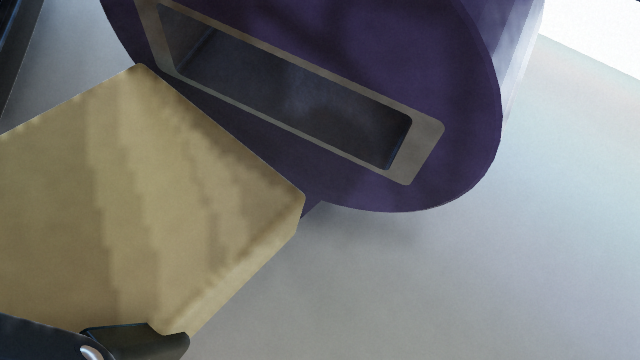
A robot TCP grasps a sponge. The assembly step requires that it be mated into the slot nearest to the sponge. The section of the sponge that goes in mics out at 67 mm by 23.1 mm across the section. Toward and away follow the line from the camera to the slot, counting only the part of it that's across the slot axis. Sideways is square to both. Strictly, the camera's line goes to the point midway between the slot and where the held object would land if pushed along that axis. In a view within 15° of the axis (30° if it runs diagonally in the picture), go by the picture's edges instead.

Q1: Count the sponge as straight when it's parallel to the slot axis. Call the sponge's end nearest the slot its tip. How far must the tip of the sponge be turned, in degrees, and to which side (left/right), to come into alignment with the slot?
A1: 16 degrees, left
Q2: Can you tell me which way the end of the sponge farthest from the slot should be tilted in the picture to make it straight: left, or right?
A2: Right
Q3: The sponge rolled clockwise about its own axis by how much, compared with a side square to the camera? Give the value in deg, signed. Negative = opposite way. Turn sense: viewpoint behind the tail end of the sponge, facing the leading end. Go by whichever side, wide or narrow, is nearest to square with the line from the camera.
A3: -29
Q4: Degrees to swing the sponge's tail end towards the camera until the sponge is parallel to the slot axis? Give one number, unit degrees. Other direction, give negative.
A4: -4
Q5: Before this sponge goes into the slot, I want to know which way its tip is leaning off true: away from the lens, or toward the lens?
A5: Away from the lens
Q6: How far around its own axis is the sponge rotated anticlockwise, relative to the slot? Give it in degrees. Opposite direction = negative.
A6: 0
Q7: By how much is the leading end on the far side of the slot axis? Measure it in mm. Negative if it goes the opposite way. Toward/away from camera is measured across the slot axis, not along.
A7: 23.8
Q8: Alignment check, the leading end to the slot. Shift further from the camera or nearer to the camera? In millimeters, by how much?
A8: nearer, 23.8 mm
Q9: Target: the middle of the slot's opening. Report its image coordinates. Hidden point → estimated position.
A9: (278, 92)
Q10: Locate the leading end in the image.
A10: (219, 146)
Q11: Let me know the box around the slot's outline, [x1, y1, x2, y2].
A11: [154, 0, 414, 172]
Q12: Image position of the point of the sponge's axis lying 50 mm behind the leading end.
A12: (68, 257)
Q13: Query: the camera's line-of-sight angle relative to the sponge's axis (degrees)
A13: 65°
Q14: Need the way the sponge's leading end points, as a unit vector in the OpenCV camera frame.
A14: [0.62, -0.58, 0.53]
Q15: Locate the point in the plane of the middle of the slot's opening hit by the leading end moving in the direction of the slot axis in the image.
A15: (242, 115)
